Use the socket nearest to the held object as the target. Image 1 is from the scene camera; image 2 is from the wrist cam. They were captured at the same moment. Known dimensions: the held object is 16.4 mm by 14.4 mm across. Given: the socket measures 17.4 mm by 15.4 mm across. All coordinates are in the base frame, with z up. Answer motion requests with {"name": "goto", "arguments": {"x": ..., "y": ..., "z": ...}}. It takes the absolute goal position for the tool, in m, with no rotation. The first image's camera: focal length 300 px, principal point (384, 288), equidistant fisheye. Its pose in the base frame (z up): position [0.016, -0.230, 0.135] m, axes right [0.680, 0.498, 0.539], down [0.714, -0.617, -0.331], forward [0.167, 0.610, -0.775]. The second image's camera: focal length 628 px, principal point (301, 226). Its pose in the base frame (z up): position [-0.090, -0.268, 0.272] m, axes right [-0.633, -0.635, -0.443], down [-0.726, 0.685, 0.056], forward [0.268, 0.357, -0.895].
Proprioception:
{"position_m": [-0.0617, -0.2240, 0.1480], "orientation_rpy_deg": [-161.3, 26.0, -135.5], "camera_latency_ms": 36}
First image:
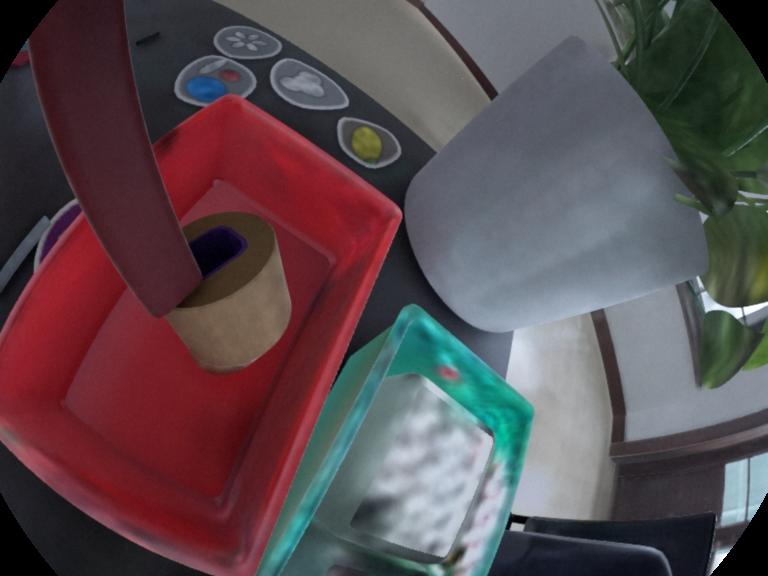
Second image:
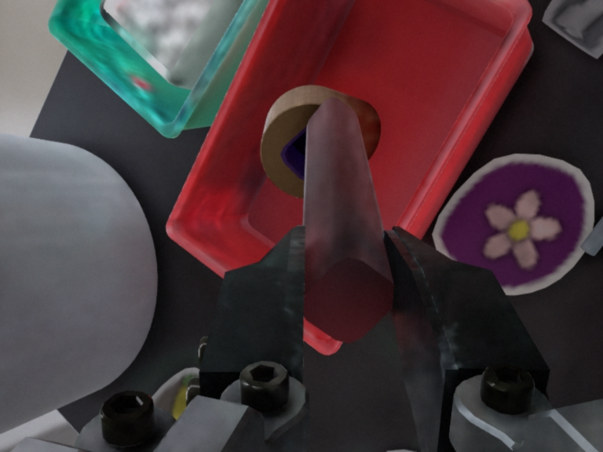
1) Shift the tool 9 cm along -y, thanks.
{"name": "goto", "arguments": {"x": -0.0617, "y": -0.3140, "z": 0.1480}}
